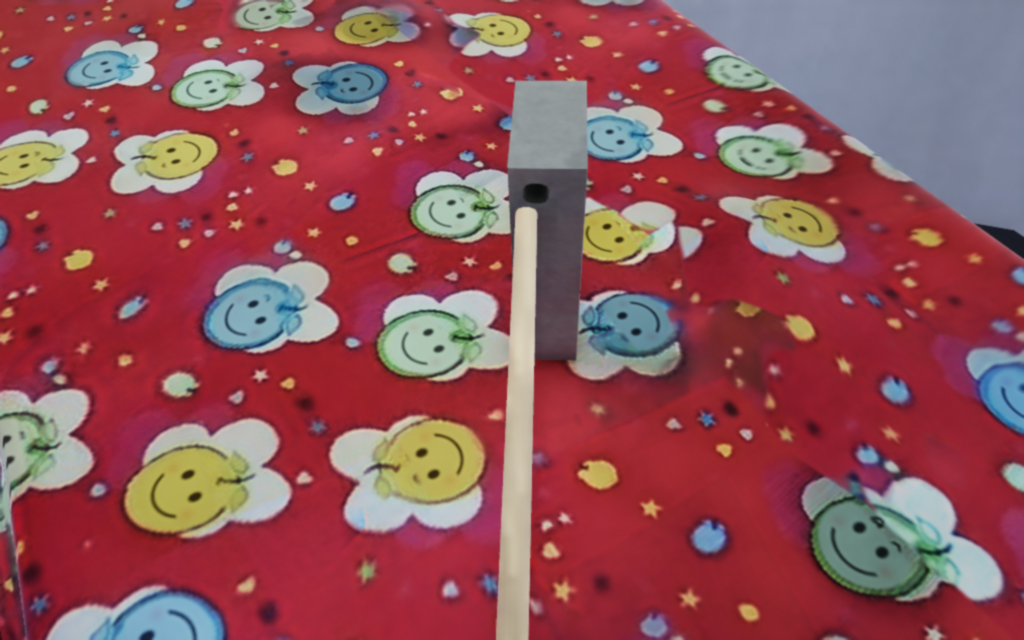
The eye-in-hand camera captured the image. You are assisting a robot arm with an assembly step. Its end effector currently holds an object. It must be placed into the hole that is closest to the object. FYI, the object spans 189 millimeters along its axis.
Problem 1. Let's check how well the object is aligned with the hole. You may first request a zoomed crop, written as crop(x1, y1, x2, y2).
crop(410, 150, 650, 390)
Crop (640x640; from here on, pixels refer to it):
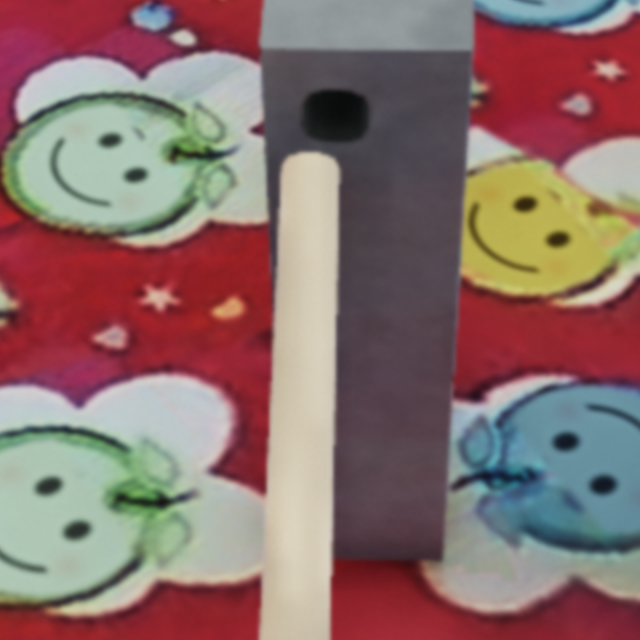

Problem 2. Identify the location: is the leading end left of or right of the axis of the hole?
Left

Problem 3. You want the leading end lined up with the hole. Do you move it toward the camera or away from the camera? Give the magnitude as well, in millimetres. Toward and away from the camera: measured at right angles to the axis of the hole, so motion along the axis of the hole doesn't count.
Away, 2.9 mm

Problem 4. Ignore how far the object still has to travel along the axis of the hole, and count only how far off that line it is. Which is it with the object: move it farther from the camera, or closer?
Move it farther from the camera, 2.9 mm.

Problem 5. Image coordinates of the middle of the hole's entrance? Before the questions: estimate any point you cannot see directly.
(335, 116)

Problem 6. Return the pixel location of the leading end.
(310, 170)

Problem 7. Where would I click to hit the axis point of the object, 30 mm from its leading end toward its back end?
(300, 452)

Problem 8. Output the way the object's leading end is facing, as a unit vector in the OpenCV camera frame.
[0.04, -0.77, 0.64]

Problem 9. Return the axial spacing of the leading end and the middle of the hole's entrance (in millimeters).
10.1 mm

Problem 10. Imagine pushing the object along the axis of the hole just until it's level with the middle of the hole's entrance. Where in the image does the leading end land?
(315, 88)

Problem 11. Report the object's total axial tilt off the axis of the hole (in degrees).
2 degrees
